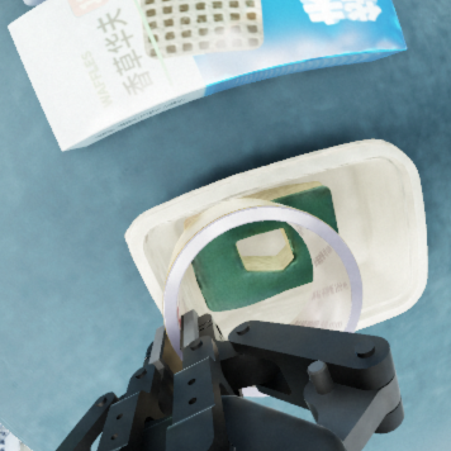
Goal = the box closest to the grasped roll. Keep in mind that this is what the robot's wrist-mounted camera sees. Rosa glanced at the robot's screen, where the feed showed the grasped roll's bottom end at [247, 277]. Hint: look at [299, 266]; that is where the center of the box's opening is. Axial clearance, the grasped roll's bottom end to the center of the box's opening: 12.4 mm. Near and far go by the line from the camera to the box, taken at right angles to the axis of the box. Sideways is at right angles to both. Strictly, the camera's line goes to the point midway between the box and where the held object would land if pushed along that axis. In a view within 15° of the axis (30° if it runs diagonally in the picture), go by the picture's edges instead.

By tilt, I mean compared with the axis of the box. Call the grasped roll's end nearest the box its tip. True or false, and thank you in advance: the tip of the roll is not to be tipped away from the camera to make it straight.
True
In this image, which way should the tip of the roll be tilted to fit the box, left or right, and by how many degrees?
Right, 5 degrees
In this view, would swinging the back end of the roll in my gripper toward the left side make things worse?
No
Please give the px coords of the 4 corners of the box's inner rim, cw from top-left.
[133, 233], [404, 149], [418, 301], [204, 372]
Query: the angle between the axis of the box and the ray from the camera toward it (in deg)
28
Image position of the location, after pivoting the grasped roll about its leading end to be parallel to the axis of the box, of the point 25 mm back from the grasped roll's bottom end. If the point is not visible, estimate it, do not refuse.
[254, 297]
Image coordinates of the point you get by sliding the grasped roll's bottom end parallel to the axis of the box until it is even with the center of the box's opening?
[244, 268]
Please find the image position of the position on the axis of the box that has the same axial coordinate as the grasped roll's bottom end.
[305, 275]
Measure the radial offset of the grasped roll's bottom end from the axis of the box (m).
0.0341
